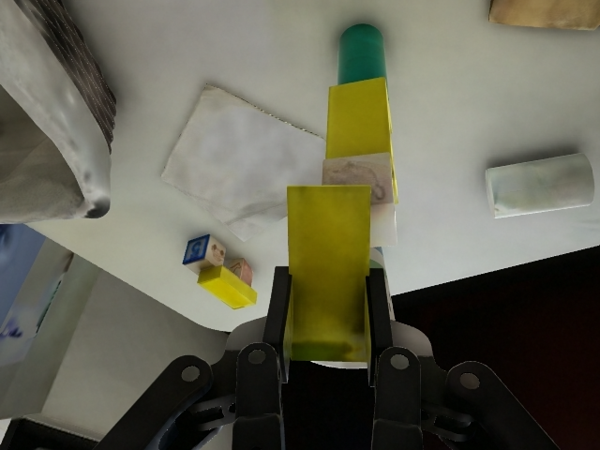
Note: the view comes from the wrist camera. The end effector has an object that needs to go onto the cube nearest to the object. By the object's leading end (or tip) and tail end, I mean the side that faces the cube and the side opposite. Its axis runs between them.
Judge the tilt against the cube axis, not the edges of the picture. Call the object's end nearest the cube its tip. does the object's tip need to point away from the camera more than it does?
no
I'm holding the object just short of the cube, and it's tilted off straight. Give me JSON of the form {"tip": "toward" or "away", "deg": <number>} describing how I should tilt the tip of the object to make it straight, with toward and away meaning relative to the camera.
{"tip": "toward", "deg": 14}
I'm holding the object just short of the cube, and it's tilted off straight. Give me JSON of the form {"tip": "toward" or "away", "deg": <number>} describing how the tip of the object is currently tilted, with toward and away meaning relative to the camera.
{"tip": "away", "deg": 14}
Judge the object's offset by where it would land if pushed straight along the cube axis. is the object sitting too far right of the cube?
no
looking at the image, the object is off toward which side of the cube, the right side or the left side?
the left side
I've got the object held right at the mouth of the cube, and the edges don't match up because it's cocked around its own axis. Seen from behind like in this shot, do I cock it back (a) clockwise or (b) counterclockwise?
b
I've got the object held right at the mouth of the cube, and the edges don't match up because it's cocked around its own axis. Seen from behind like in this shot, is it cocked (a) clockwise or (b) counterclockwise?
a
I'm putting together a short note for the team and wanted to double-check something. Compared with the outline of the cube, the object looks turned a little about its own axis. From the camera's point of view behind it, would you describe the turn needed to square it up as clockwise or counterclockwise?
Counterclockwise
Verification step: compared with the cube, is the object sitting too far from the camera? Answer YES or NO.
NO
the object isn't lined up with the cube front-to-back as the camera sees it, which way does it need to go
back, away from the camera
